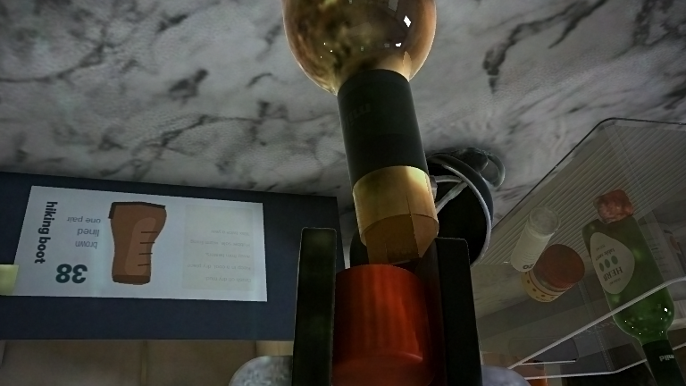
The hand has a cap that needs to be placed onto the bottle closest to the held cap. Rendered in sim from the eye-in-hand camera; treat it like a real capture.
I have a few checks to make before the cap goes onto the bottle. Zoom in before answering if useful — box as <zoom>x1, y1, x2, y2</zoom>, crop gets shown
<zoom>270, 146, 510, 386</zoom>
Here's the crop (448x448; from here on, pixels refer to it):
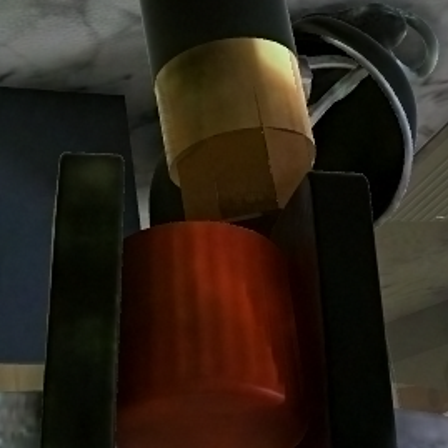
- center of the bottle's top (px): [258, 238]
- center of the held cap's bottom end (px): [193, 271]
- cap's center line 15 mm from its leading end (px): [201, 387]
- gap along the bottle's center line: 0.64 cm
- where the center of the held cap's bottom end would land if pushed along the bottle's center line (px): [185, 222]
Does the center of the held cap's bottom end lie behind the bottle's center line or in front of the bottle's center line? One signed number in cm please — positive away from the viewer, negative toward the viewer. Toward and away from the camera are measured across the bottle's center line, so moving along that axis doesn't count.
-0.93
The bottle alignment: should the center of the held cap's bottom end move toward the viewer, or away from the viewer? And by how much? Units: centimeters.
away, 0.93 cm
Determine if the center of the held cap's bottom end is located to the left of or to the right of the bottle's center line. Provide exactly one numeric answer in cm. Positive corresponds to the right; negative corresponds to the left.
-0.88
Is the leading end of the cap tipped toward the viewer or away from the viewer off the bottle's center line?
away
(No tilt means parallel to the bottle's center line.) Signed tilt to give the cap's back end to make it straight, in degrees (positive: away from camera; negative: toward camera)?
+11°
